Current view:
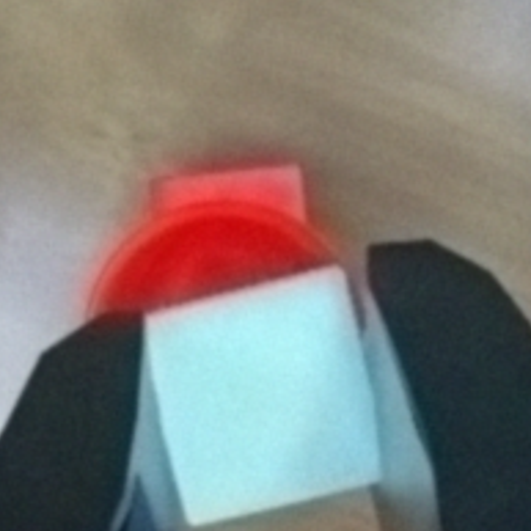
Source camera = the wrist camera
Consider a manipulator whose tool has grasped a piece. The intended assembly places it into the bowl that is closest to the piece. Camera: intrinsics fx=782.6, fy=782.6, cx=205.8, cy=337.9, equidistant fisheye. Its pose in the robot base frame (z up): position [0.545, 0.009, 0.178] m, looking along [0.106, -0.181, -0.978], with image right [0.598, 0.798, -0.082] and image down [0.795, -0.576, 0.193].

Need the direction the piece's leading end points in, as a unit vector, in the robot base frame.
[0.09, -0.07, -0.99]
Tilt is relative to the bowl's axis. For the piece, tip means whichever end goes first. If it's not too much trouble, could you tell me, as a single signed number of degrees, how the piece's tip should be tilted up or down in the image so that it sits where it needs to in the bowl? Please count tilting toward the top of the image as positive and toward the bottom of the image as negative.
+6.6°
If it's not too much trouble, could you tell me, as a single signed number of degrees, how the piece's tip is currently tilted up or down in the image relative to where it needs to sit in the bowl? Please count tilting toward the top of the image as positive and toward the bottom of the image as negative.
-6.6°
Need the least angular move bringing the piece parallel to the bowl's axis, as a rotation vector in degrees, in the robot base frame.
[4, 5, 0]
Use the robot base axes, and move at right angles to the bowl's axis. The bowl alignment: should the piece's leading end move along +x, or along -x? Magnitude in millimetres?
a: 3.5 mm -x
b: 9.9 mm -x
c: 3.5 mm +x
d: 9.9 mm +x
a
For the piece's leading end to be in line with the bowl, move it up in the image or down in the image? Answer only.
Down
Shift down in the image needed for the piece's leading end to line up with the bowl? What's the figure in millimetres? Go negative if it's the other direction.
0.8
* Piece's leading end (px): (265, 374)
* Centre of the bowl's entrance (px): (224, 346)
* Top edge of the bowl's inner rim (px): (225, 214)
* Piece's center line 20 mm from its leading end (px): (264, 397)
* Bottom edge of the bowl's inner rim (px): (224, 469)
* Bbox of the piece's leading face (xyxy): [160, 267, 368, 477]
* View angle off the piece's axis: 7.1 deg
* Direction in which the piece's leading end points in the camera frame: [0.08, -0.08, 0.99]
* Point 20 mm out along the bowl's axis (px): (216, 375)
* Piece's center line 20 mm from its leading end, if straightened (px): (264, 418)
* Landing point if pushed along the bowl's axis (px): (266, 342)
